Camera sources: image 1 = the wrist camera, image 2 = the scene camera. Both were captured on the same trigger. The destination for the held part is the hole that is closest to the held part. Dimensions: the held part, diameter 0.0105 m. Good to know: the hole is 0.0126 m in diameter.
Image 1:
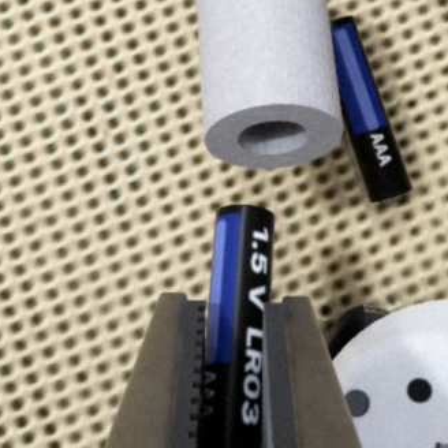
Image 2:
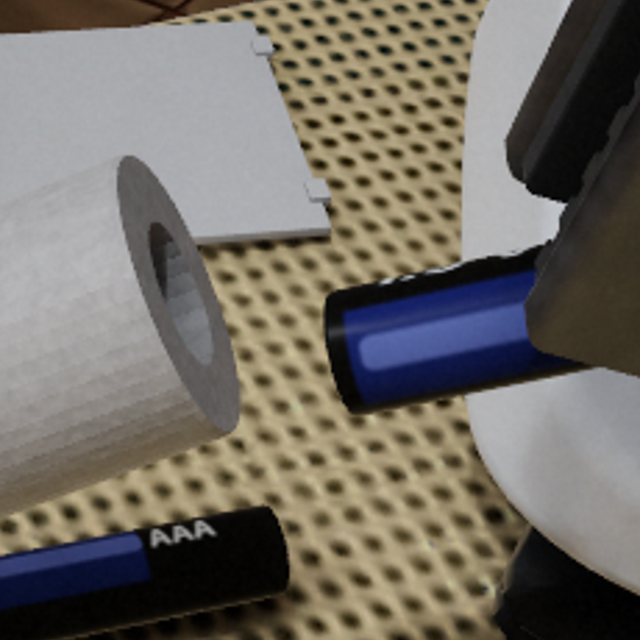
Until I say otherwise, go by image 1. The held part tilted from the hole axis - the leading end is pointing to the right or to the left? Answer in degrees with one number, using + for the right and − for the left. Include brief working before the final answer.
Leading end at (245, 211)
30 mm back along its center line: (233, 388)
If it were straight, that would be at (257, 384)
The difference has a component of 24.2 px to the left
At about 6.16 px/mm, that's 24.2 / 6.16 = 3.9 mm
Its rear end leans asin(3.9 / 30) = 7° that way, so its leading end points to the right
Answer: 7
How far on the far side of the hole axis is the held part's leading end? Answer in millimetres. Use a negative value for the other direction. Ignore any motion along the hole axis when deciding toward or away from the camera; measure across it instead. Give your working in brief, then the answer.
Image 1: leading end at (245, 211), hole at (273, 138)
Image 2: leading end at (337, 356), hole at (181, 293)
Let g be the gap along the axis, d the offset away from image 1's camera, and s the offset to the right in image 1
s ≈ -5.9 mm
In image 1 it looks 12.5 mm out along the axis: 0.89 g + 0.46 d + 0.01 s = 12.5
In image 2 it looks 9.4 mm across the axis (down is positive): 0.77 d - 0.64 s = 9.4
Solving: g = 10.3 mm, d = 7.3 mm
Answer: 7.3
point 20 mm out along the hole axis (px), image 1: (282, 245)
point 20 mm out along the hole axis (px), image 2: (406, 206)
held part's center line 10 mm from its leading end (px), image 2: (455, 330)
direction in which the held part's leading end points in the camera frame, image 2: [-0.94, 0.18, 0.28]
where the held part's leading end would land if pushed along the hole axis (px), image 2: (222, 398)
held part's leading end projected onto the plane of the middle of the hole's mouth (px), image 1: (241, 158)
